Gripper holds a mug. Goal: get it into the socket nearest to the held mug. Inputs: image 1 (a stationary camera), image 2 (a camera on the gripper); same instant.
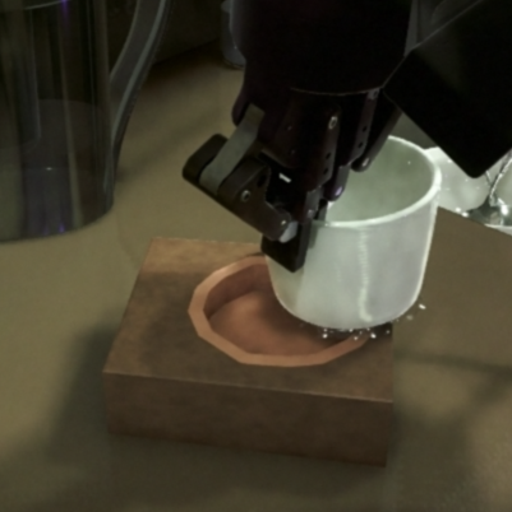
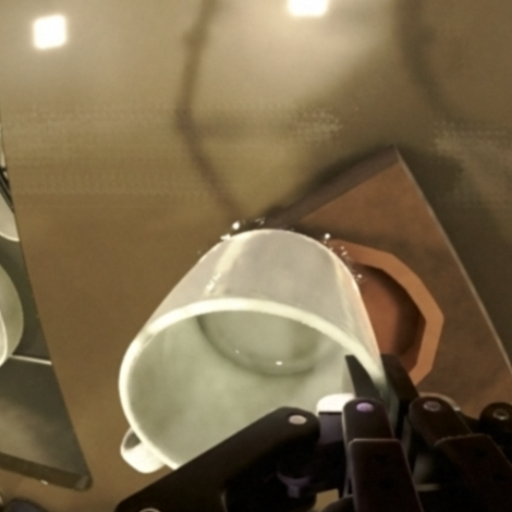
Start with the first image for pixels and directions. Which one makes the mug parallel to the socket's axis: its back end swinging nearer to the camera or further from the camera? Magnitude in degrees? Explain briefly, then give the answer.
If it were straight, the mug would be seen about 54° from end-on
It's seen about 53° from end-on
Its back end leans 54 - 53 = 1° nearer to the camera, so its leading end points further from the camera
Answer: 1° further
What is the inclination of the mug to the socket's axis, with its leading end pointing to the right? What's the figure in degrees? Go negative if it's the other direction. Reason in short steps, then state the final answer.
Leading end at (344, 290)
50 mm back along its center line: (343, 209)
If it were straight, that would be at (350, 208)
The difference has a component of 7.6 px to the left
At about 2.09 px/mm, that's 7.6 / 2.09 = 3.6 mm
Its back end leans asin(3.6 / 50) = 4° that way, so its leading end points to the right
Answer: 4
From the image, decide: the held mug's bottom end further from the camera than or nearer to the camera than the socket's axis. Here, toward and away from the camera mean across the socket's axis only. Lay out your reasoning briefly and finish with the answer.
The first image: leading end at (344, 290), socket at (279, 307)
The second image: leading end at (275, 303), socket at (337, 338)
Let g be the gap along the axis, d the offset away from the first image's camera, and s the offset to the right in the first image
s ≈ 32.6 mm
In the first image it looks 10.2 mm out along the axis: 0.8 g + 0.6 d - 0.02 s = 10.2
In the second image it looks -28.6 mm across the axis (right is positive): -0.78 d - 0.63 s = -28.6
Solving: g = 5.8 mm, d = 10.3 mm
Answer: further
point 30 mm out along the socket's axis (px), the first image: (281, 259)
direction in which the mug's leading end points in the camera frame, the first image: [0.15, 0.83, 0.53]
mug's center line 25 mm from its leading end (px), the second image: (268, 336)
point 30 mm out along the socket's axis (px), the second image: (332, 379)
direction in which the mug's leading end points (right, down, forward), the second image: [0.07, -0.56, 0.83]
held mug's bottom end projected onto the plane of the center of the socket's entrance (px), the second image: (277, 296)
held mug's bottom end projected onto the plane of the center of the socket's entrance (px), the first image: (344, 299)
